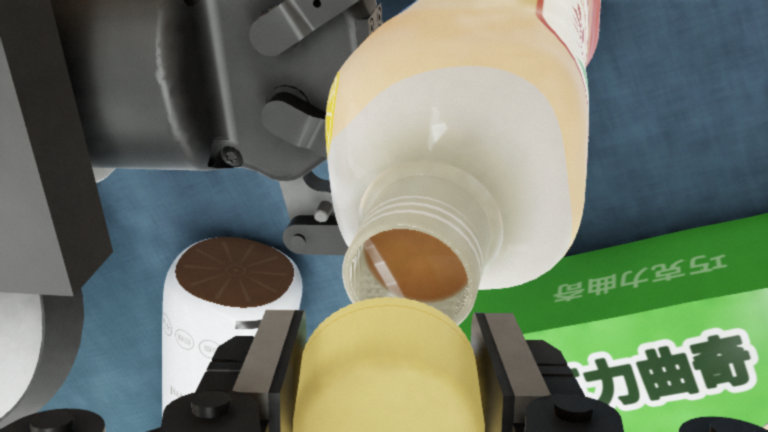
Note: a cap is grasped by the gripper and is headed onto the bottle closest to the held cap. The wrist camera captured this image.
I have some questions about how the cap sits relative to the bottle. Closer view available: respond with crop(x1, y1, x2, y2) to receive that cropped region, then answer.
crop(250, 132, 550, 432)
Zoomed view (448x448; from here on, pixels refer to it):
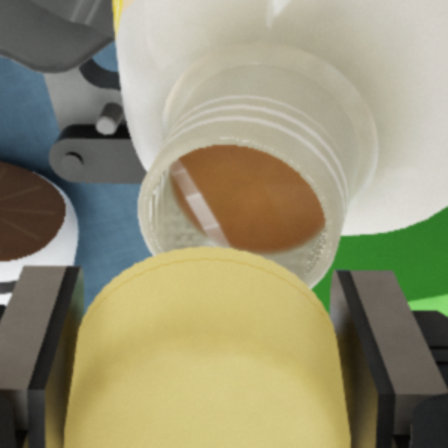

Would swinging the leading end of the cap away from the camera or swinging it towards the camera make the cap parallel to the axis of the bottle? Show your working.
Leading end at (206, 359)
10 mm back along its center line: (206, 412)
If it were straight, that would be at (186, 416)
The difference has a component of 9.4 px towards the camera
At about 6.69 px/mm, that's 9.4 / 6.69 = 1.4 mm
Its back end leans asin(1.4 / 10) = 8° that way, so its leading end points away from the camera
Answer: Towards

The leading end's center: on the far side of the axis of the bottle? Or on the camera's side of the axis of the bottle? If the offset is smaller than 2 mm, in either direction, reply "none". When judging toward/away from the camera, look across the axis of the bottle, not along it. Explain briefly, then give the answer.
Leading end at (206, 359), bottle at (236, 224)
Gap along the axis ≈ 17.4 mm
Pushed straight on, it lands at (236, 272)
Its miss has a component of 45.6 px away from the camera
Scale that way ≈ 6.36 px/mm
Offset = 45.6 / 6.36 = 7.2 mm
Answer: Far side

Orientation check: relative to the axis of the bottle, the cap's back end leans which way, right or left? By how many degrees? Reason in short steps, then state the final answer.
Leading end at (206, 359)
10 mm back along its center line: (206, 412)
If it were straight, that would be at (186, 416)
The difference has a component of 17.8 px right
At about 9.1 px/mm, that's 17.8 / 9.1 = 2.0 mm
Its back end leans asin(2.0 / 10) = 12° that way, so its leading end points left
Answer: Right, 12°

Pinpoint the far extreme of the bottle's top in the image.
(209, 300)

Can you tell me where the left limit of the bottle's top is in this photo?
(139, 188)

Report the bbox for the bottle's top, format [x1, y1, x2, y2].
[137, 134, 339, 307]

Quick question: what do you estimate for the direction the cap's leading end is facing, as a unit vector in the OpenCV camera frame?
[0.00, -0.42, 0.91]

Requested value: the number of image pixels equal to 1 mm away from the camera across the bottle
6.5

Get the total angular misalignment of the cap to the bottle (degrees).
14°
